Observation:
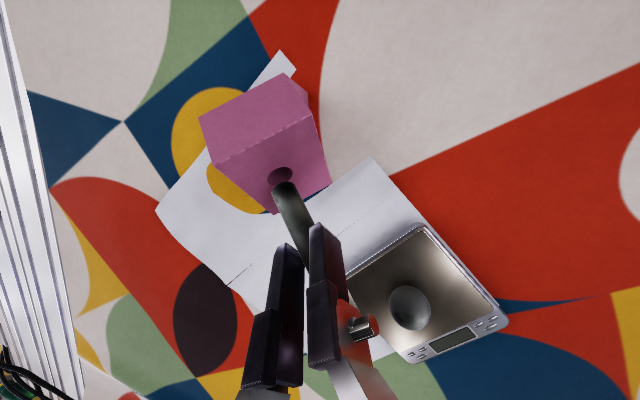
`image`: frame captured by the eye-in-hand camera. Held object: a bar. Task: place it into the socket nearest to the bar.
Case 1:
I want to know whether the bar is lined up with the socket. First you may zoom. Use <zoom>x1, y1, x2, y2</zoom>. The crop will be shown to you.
<zoom>230, 140, 350, 260</zoom>
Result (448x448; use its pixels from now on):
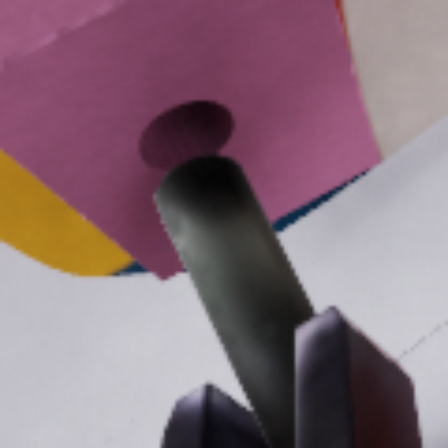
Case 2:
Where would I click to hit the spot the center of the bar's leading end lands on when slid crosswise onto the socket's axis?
(194, 151)
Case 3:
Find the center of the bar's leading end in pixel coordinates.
(189, 165)
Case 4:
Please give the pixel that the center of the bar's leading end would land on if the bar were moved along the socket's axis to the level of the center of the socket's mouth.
(182, 150)
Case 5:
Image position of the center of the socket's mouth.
(187, 137)
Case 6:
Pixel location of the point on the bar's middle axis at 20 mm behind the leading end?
(240, 270)
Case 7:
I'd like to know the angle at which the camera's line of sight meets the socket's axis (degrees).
54°
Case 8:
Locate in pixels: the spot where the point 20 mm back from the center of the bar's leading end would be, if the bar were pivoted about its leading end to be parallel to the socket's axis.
(235, 262)
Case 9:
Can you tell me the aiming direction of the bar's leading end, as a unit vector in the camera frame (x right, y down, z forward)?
[-0.46, -0.86, 0.24]
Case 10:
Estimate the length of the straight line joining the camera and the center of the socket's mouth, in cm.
12.9 cm
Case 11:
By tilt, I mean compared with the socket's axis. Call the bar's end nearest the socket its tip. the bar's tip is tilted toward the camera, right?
yes
